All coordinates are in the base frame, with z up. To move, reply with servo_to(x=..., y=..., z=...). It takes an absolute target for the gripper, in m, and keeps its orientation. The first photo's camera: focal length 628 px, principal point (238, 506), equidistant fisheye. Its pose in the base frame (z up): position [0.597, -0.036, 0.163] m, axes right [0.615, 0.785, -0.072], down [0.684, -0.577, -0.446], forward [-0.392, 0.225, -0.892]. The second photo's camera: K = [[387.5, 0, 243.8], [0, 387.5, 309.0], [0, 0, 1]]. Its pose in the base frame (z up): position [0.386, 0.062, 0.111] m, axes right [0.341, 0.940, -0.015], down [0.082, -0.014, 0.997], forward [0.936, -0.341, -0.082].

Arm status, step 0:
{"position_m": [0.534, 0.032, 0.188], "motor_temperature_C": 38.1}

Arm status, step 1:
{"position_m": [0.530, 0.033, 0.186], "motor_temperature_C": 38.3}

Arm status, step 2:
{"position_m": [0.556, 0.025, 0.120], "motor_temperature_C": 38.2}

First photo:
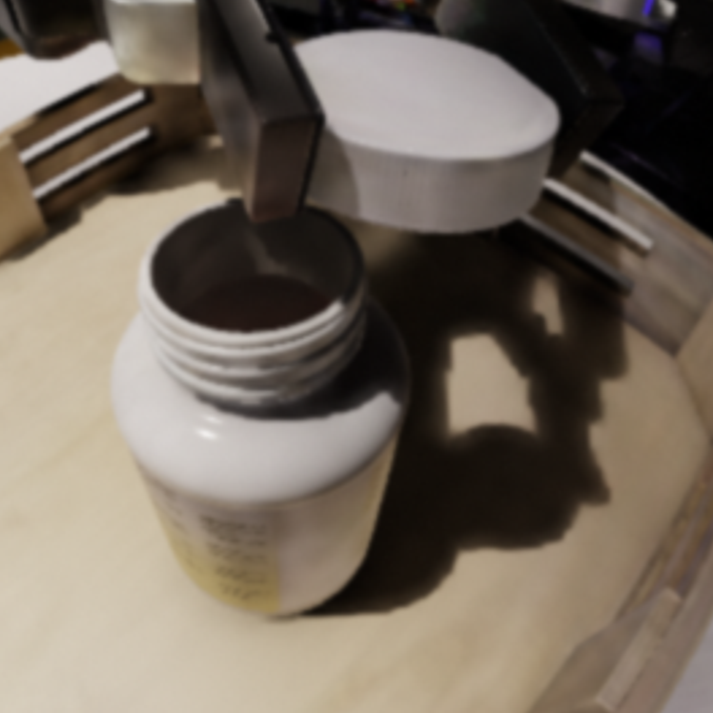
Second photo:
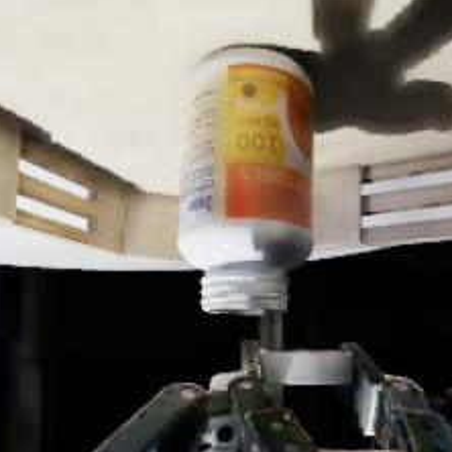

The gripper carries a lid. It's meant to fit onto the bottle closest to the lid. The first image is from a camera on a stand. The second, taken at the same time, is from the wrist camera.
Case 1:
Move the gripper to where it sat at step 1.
servo_to(x=0.530, y=0.033, z=0.186)
